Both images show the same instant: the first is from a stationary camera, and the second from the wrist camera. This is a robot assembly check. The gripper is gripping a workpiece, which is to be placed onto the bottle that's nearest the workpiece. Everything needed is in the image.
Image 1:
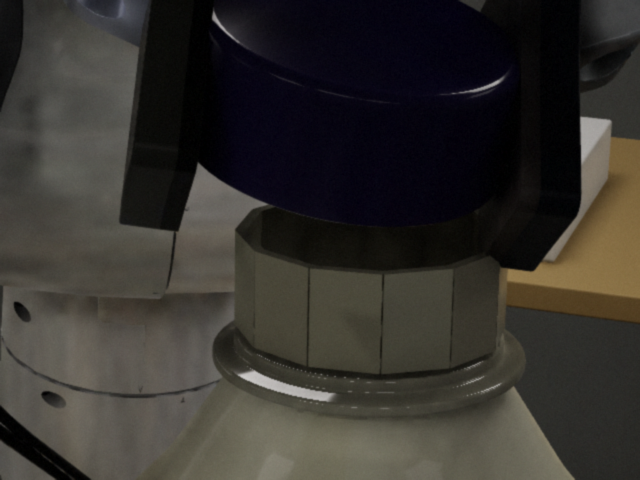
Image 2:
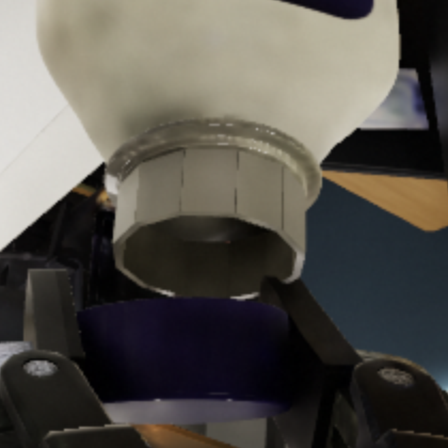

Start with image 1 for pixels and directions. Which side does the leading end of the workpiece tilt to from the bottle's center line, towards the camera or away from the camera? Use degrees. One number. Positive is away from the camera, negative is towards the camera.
10
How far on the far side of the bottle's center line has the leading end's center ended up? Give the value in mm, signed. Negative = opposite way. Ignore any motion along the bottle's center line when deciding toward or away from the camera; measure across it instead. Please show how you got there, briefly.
Image 1: leading end at (339, 151), bottle at (373, 229)
Image 2: leading end at (171, 320), bottle at (206, 260)
Let g be the gap along the axis, d the offset away from image 1's camera, and s the offset to the right in image 1
s ≈ -4.6 mm
In image 1 it looks 9.6 mm out along the axis: 0.95 g + 0.31 d = 9.6
In image 2 it looks 11.4 mm out along the axis: 0.88 g - 0.45 d + 0.15 s = 11.4
Solving: g = 11.5 mm, d = -4.3 mm
Answer: -4.3
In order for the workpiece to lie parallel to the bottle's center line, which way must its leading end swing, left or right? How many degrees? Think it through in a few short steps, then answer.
Leading end at (339, 151)
10 mm back along its center line: (353, 79)
If it were straight, that would be at (341, 73)
The difference has a component of 12.7 px right
At about 8.12 px/mm, that's 12.7 / 8.12 = 1.6 mm
Its back end leans asin(1.6 / 10) = 9° that way, so its leading end points left
Answer: 9° right
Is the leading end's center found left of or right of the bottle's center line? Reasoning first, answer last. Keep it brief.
Leading end at (339, 151), bottle at (373, 229)
Gap along the axis ≈ 11.5 mm
Pushed straight on, it lands at (337, 238)
Its miss has a component of 35.7 px left
Scale that way ≈ 7.83 px/mm
Offset = 35.7 / 7.83 = 4.6 mm
Answer: left
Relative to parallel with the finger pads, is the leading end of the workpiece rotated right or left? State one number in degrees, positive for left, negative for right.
0
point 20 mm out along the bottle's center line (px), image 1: (377, 78)
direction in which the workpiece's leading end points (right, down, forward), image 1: [-0.17, 0.87, 0.47]
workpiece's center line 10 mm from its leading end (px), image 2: (173, 374)
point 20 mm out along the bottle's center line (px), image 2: (201, 360)
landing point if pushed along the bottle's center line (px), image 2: (175, 265)
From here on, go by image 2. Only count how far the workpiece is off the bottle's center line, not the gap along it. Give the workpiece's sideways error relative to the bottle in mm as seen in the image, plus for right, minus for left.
-5.6 mm
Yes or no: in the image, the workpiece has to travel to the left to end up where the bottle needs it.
No
